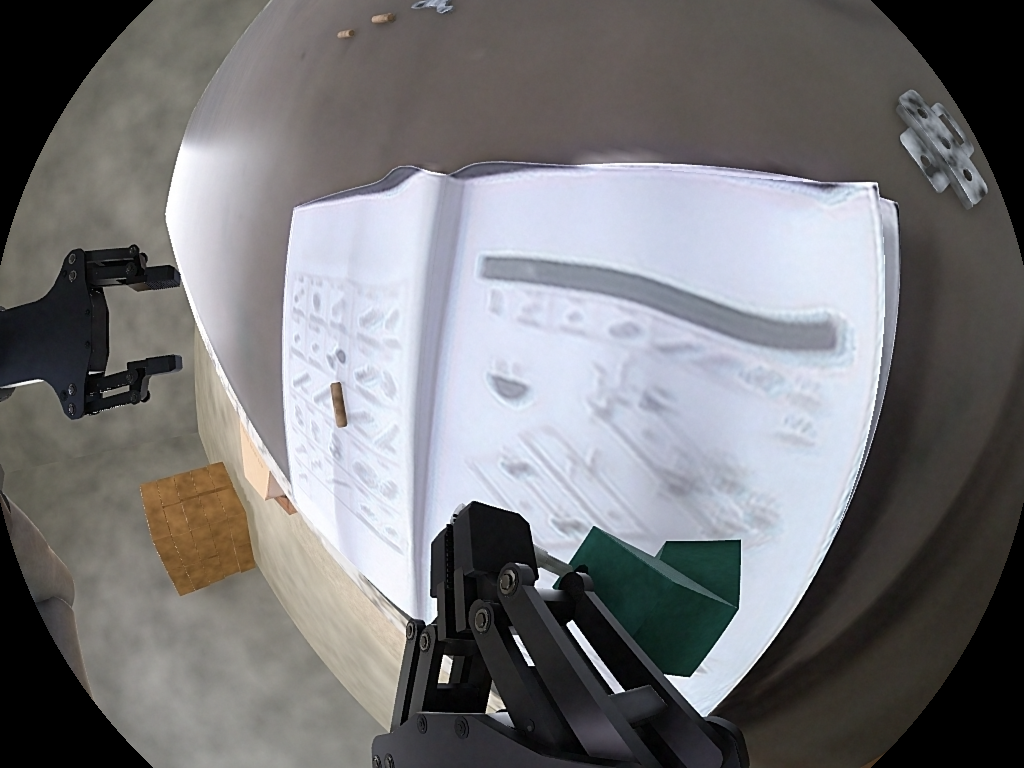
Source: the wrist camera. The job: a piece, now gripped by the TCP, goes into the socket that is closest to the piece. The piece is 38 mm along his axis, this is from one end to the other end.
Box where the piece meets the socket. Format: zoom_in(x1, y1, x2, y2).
zoom_in(510, 530, 610, 630)
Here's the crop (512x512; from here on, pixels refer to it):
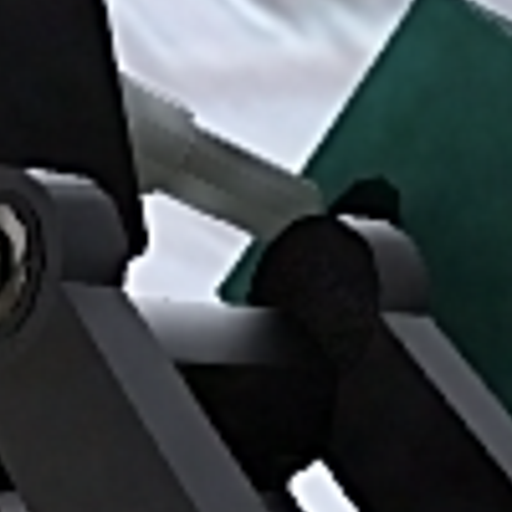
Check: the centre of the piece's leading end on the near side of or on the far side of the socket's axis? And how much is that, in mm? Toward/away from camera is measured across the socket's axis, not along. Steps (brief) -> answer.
Leading end at (295, 214), socket at (355, 236)
Gap along the axis ≈ 2.7 mm
Pushed straight in, it lands at (330, 230)
Its miss has a component of 24.9 px to the far side
Scale that way ≈ 10.08 px/mm
Offset = 24.9 / 10.08 = 2.5 mm
So: far side, 2.5 mm
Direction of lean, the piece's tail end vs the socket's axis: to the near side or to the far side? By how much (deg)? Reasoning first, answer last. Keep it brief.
If it were straight, the piece would be seen about 55° from end-on
It's seen about 57° from end-on
Its tail end leans 57 - 55 = 2° to the far side, so its leading end points to the near side
So: far side, 2°
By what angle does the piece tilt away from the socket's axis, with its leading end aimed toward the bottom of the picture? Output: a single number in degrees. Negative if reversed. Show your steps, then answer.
Leading end at (295, 214)
10 mm back along its center line: (159, 149)
If it were straight, that would be at (159, 153)
The difference has a component of 3.3 px toward the top of the picture
At about 17.82 px/mm, that's 3.3 / 17.82 = 0.2 mm
Its tail end leans asin(0.2 / 10) = 1° that way, so its leading end points toward the bottom of the picture
So: 1
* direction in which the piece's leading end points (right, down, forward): [0.81, 0.57, 0.18]
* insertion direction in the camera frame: [0.81, 0.56, 0.20]
